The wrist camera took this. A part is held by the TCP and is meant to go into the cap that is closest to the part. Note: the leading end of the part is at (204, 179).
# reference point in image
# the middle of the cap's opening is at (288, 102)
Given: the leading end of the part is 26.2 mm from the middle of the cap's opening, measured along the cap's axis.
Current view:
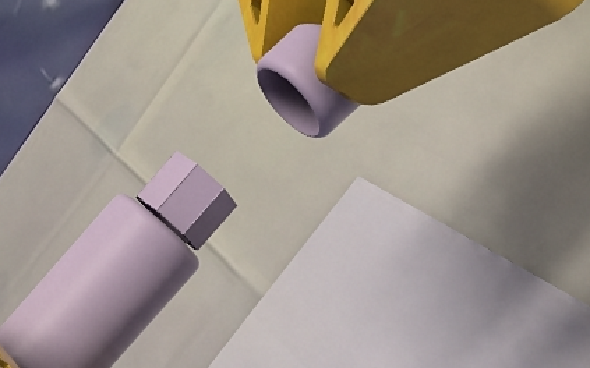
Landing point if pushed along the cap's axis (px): (304, 87)
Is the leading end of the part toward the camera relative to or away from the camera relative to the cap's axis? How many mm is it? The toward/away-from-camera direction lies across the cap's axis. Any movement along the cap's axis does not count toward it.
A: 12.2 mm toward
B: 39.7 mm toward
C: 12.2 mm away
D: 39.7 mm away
A
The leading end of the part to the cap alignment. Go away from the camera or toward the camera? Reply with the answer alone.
Away
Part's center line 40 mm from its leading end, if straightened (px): (54, 318)
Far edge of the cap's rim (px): (277, 112)
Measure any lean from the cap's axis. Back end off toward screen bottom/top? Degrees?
Toward screen bottom, 6°
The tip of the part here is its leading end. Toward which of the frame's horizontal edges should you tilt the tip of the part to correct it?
Toward the bottom edge
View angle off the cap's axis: 71°
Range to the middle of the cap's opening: 15.4 cm
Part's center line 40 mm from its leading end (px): (69, 332)
